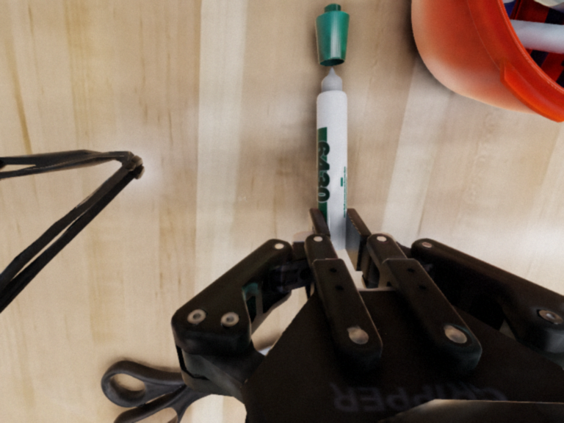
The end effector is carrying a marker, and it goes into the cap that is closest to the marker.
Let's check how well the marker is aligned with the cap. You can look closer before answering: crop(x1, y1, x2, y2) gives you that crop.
crop(270, 30, 380, 140)
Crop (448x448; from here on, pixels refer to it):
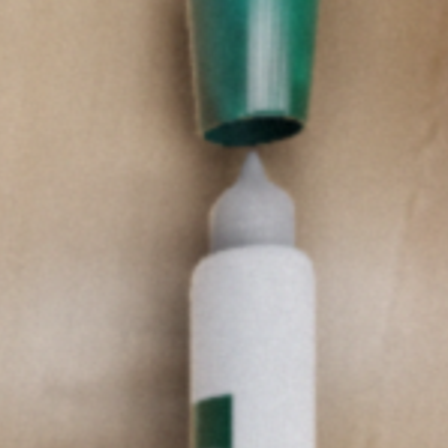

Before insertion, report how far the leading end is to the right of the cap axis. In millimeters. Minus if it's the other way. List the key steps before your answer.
Leading end at [252, 153], cap at [252, 132]
Gap along the axis ≈ 3.2 mm
Pushed straight in, it lands at [252, 128]
Its miss has a component of 0.6 px to the left
Scale that way ≈ 7.25 px/mm
Offset = 0.6 / 7.25 = 0.1 mm
Final answer: -0.1

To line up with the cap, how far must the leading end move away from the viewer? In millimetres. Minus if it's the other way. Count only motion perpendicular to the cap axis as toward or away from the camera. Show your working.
Leading end at [252, 153], cap at [252, 132]
Gap along the axis ≈ 3.2 mm
Pushed straight in, it lands at [252, 128]
Its miss has a component of 3.7 px toward the viewer
Scale that way ≈ 2.02 px/mm
Offset = 3.7 / 2.02 = 1.8 mm
Final answer: 1.8

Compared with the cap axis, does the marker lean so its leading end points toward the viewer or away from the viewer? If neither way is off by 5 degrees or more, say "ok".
away
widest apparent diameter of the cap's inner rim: 101 px
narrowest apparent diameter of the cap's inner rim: 28 px
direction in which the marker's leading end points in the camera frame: [-0.02, -0.99, -0.11]
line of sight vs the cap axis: 76 degrees
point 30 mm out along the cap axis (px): [251, 354]
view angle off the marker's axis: 68 degrees
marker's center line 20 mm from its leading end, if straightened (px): [251, 304]
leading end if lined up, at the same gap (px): [252, 156]
